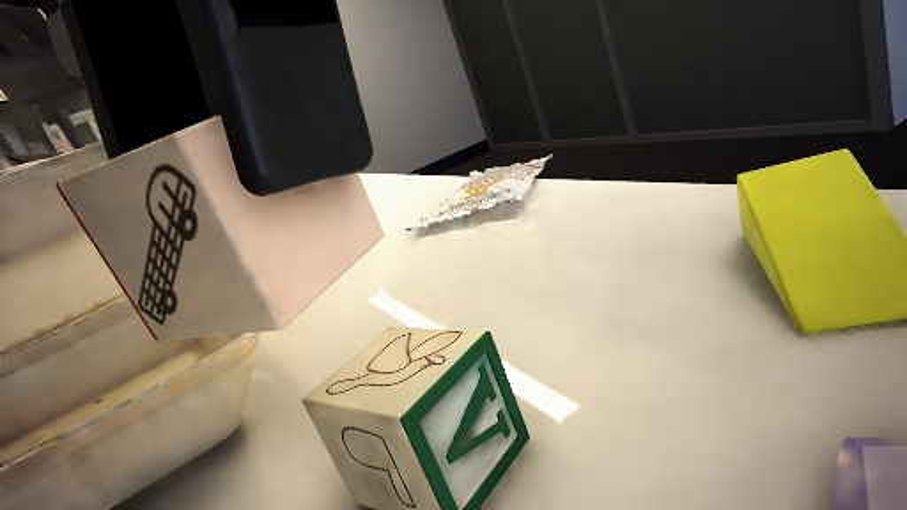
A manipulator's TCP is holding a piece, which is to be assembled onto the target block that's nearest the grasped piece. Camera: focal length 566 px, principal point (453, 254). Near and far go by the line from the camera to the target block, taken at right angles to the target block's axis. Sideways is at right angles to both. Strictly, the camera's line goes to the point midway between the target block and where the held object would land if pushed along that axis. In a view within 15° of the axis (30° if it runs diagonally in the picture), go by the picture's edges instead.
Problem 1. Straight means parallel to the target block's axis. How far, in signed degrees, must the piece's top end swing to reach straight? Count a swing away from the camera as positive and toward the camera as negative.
+2°
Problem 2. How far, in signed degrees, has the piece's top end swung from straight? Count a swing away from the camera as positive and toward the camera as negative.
-2°
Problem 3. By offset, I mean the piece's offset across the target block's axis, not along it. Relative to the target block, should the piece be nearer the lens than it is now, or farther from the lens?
Farther
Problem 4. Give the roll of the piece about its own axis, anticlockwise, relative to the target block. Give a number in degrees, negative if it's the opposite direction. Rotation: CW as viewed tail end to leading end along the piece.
+10
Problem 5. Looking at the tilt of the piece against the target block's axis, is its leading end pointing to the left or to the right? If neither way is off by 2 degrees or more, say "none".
right
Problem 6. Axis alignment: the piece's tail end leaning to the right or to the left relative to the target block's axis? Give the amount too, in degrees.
left, 3 degrees
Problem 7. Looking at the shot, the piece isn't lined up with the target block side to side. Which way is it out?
Left
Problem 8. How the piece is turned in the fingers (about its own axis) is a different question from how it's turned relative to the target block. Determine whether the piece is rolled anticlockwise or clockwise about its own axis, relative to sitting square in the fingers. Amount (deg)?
anticlockwise, 8 degrees
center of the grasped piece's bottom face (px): (275, 287)
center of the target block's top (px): (394, 364)
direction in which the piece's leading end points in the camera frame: [0.36, 0.86, 0.36]
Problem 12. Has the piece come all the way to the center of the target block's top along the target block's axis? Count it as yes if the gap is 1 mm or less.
no
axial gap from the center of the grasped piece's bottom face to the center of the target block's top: 28.8 mm
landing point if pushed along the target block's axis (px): (340, 422)
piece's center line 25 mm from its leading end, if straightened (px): (208, 149)
